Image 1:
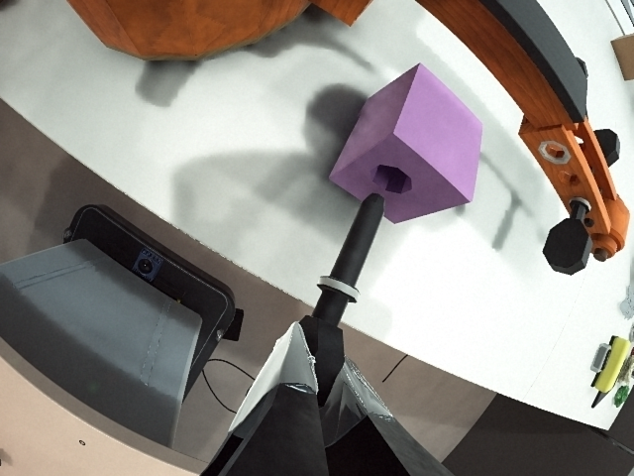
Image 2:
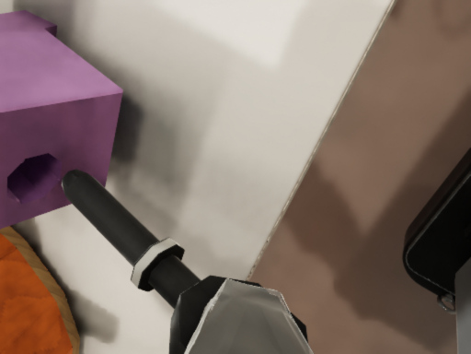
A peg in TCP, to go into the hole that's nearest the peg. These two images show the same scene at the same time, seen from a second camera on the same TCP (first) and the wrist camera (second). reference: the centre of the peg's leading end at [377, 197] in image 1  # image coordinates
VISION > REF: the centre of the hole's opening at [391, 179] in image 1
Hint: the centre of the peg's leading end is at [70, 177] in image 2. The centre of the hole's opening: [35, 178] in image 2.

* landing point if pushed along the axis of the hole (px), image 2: [61, 168]
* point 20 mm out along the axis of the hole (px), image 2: [88, 234]
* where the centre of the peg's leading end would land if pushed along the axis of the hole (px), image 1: [381, 187]
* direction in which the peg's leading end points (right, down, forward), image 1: [0.41, -0.86, 0.31]
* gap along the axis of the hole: 0.0038 m
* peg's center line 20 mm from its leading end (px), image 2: [125, 232]
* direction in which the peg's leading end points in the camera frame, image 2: [-0.72, -0.56, 0.41]
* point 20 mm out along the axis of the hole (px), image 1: [368, 239]
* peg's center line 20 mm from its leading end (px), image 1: [353, 255]
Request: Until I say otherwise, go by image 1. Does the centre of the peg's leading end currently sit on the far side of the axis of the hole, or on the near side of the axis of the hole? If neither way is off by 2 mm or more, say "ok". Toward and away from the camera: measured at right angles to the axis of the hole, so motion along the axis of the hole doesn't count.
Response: far side
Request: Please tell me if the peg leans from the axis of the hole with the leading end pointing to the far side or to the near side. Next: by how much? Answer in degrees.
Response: far side, 0.4°
